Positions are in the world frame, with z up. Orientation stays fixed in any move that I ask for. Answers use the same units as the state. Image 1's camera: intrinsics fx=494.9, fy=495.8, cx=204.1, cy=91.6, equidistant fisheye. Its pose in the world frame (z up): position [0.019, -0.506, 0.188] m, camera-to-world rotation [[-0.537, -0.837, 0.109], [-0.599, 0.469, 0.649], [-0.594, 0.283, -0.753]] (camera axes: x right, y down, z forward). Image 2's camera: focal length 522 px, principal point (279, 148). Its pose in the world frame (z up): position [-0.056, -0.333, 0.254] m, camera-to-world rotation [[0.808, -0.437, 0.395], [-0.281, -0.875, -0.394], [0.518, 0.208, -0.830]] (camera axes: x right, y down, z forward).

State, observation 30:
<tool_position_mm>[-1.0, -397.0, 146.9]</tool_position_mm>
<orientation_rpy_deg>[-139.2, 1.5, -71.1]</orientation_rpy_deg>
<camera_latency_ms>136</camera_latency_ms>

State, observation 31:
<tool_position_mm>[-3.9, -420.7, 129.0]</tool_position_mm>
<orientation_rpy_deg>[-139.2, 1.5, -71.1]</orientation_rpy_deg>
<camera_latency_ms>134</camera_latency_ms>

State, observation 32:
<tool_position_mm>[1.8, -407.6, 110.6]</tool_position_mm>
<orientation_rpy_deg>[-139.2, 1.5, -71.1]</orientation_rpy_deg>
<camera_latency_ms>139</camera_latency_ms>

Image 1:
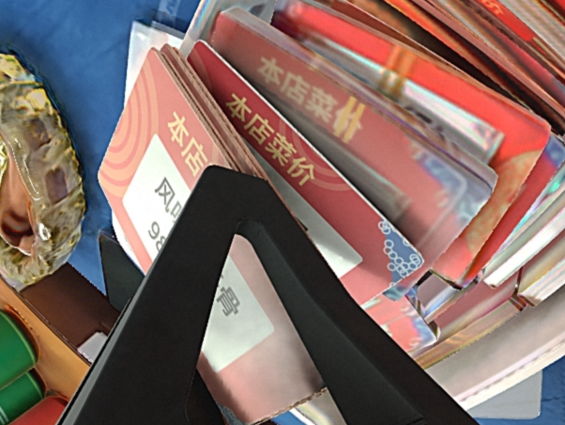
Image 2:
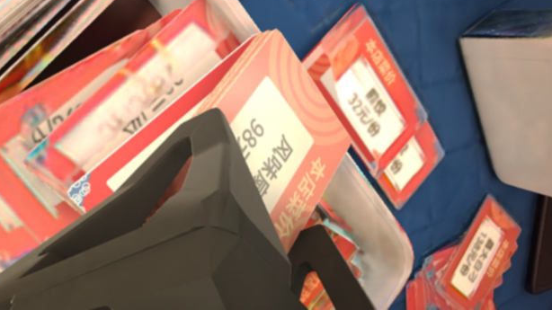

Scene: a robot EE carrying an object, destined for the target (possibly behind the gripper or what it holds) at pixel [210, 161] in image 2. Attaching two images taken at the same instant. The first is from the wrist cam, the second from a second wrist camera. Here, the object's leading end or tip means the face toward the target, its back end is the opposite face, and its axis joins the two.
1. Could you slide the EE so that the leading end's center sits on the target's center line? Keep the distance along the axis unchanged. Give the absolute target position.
[2.1, -406.4, 110.6]
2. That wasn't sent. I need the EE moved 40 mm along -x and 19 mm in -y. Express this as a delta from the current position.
[-40.0, -19.0, 0.0]
